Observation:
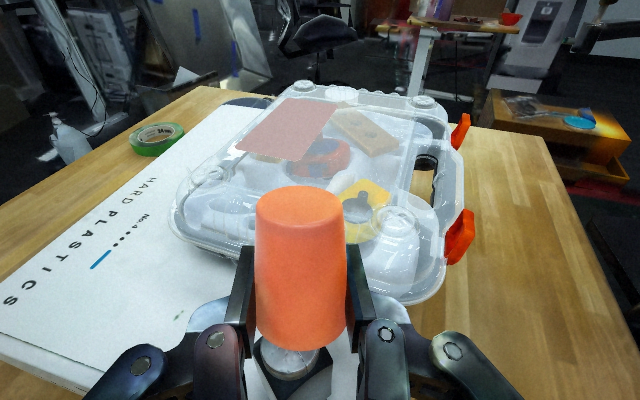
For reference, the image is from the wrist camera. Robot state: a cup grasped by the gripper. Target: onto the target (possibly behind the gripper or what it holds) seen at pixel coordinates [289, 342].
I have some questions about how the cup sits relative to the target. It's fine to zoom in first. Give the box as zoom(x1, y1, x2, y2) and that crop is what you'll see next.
zoom(150, 110, 440, 400)
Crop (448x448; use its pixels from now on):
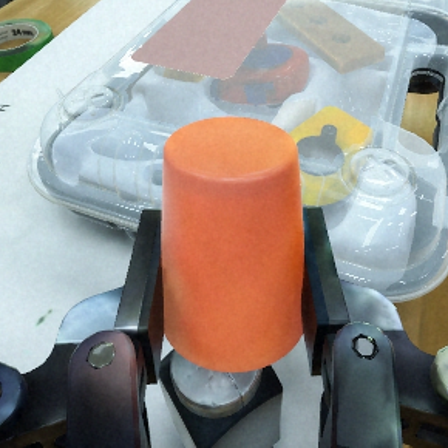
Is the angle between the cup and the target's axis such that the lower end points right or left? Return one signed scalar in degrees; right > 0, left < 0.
-3
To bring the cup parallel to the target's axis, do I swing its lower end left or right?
Right
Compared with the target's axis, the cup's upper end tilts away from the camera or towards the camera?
Away
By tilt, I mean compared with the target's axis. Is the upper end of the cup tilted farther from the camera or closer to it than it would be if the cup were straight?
farther
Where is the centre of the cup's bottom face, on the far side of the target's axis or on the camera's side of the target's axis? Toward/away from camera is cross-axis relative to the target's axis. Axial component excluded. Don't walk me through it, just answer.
Camera's side
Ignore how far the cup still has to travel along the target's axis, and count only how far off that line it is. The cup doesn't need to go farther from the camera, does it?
Yes, it does.
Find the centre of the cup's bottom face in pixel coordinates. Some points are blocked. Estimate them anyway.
(234, 307)
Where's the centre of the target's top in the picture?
(214, 359)
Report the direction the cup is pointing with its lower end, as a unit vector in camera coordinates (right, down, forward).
[-0.01, 0.88, 0.47]
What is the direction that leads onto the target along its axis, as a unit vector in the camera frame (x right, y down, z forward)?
[-0.01, 0.74, 0.67]
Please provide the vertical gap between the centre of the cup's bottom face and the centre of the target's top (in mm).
37
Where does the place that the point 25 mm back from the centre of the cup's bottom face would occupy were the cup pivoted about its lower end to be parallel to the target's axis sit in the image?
(230, 255)
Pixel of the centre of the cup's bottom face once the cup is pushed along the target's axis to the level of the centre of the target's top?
(238, 362)
